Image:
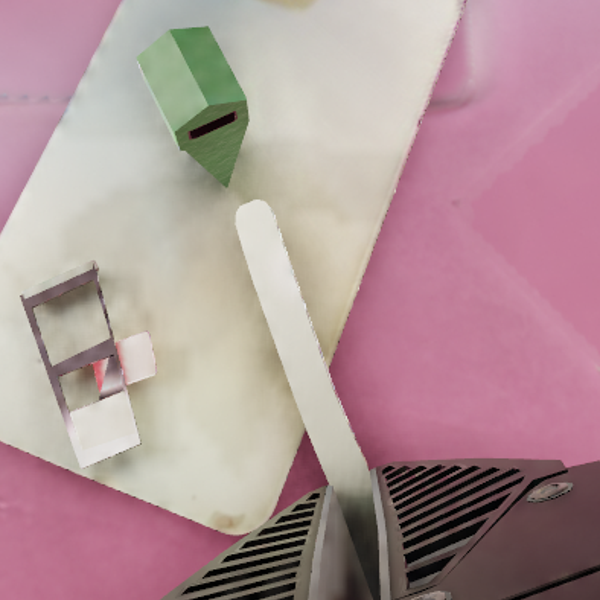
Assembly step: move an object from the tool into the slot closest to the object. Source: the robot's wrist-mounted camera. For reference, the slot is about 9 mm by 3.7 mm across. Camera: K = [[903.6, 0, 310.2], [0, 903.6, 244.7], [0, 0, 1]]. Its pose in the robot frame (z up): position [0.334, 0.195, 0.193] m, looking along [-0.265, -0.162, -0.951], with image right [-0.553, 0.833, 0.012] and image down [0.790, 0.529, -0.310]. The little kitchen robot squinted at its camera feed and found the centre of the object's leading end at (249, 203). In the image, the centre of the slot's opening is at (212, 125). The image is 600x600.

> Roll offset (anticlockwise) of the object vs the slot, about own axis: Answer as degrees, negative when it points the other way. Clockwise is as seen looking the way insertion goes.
15

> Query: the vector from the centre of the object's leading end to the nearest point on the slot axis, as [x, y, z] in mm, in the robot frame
[-0.2, 0.1, 2.4]

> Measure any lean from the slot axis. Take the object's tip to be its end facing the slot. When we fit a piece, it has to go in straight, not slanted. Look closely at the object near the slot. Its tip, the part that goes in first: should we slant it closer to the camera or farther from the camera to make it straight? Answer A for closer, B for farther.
B

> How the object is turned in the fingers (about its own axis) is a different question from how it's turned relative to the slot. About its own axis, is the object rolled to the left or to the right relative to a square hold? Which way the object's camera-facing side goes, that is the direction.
left

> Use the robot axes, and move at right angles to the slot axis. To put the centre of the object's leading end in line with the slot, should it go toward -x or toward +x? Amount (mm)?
0 mm

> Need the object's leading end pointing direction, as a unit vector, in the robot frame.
[-0.59, -0.80, 0.11]

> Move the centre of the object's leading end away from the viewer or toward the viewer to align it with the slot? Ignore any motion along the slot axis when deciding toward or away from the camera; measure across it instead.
toward

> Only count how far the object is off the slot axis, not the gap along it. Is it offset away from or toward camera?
Away

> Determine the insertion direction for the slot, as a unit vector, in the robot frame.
[-0.50, -0.87, 0.00]
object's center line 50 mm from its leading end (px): (345, 468)
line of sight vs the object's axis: 76 degrees
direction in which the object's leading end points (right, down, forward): [-0.34, -0.92, 0.18]

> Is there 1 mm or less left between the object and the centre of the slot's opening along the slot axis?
no
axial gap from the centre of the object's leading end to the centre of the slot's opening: 16 mm
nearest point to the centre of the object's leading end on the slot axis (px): (250, 198)
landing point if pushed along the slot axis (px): (212, 132)
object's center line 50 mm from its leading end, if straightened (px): (378, 453)
